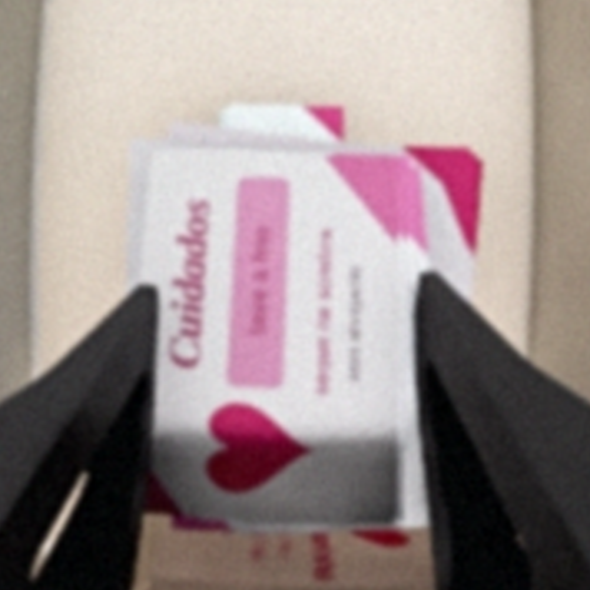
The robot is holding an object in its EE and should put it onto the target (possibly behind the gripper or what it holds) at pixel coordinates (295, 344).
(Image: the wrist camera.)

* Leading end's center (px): (303, 344)
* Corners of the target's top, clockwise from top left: (128, 137), (472, 145), (449, 515), (126, 507)
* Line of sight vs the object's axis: 4°
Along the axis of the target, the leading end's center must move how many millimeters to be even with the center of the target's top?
Can't tell exactly from nearly end-on: probably 17 to 32 mm. A side view would settle it.
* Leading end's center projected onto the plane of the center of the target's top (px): (301, 317)
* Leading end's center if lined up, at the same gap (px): (297, 375)
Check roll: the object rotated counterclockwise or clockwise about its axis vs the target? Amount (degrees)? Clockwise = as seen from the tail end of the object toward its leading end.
0°
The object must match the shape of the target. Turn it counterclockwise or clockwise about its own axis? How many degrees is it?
0°
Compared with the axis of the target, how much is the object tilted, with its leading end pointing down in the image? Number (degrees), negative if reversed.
+19
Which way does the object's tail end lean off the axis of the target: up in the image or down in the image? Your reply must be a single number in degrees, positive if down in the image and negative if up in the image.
-19
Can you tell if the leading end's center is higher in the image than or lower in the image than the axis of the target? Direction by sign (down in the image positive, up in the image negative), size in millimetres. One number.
-6
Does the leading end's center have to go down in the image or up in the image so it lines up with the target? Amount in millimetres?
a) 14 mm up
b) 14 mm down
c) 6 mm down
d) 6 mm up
c
